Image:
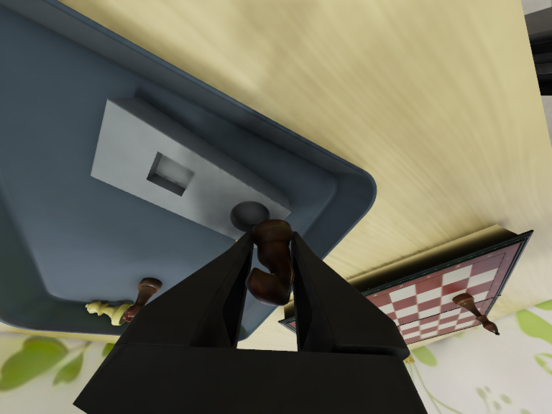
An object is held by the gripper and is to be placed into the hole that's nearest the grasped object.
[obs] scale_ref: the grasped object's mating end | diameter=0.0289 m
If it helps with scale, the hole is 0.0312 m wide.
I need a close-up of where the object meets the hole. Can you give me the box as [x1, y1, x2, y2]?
[180, 180, 340, 340]
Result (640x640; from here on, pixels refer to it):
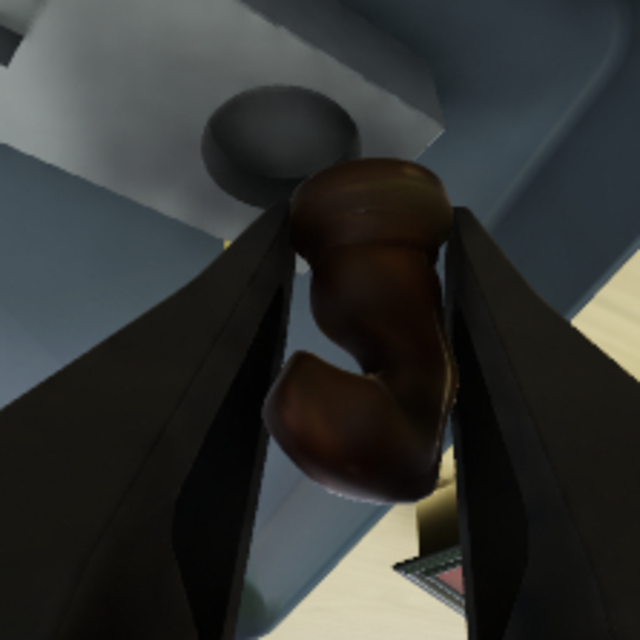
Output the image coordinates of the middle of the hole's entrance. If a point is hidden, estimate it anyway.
(282, 152)
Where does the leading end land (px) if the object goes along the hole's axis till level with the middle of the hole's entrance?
(362, 145)
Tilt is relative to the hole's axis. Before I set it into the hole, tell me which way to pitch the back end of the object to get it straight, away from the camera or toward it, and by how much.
Toward the camera by 16.2°
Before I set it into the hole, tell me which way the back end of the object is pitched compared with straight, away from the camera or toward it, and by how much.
Away from the camera by 16.2°
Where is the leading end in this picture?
(368, 201)
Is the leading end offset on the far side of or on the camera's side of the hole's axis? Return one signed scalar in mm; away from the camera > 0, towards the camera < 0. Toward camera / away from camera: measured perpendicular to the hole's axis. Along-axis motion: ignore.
-1
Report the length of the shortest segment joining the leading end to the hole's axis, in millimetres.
16 mm
